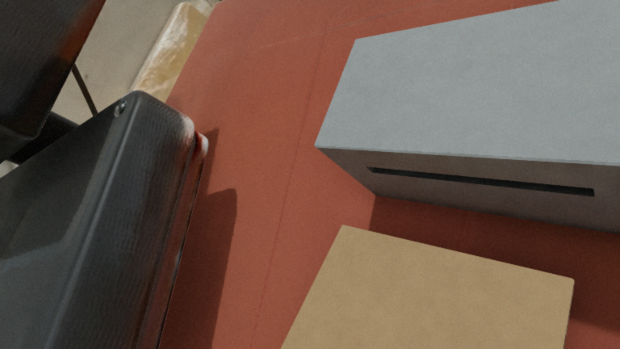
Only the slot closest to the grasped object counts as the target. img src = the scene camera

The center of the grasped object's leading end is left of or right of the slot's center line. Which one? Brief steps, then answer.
Leading end at x=437, y=248, slot at x=459, y=178
Gap along the axis ≈ 22.5 mm
Pushed straight in, it lands at x=457, y=175
Its miss has a component of 2.4 px left
Scale that way ≈ 3.66 px/mm
Offset = 2.4 / 3.66 = 0.7 mm
Answer: left
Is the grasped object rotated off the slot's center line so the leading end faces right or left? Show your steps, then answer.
Leading end at x=437, y=248
20 mm back along its center line: x=413, y=317
If it were straight, that would be at x=417, y=321
The difference has a component of 5.0 px left
At about 4.18 px/mm, that's 5.0 / 4.18 = 1.2 mm
Its rear end leans asin(1.2 / 20) = 3° that way, so its leading end points right
Answer: right
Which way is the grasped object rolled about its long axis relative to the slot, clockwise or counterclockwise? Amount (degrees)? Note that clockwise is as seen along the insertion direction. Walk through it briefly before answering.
Across its leading end, its midline runs from x=343, y=226 to x=574, y=281
Matched to the slot, that would run from x=346, y=230 to x=574, y=277
So it's rolled about 4° clockwise
Answer: 4° clockwise
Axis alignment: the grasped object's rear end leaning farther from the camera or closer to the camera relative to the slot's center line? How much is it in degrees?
14° closer
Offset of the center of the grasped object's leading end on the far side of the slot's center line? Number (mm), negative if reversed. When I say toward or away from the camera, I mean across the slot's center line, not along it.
-2.8
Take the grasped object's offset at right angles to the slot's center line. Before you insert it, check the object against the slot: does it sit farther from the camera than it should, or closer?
Closer
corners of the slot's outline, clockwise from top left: x=365, y=166, x=593, y=188, x=594, y=196, x=372, y=172
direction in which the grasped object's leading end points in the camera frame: [0.46, -0.78, 0.43]
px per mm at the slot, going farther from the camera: 1.2
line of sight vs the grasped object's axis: 67°
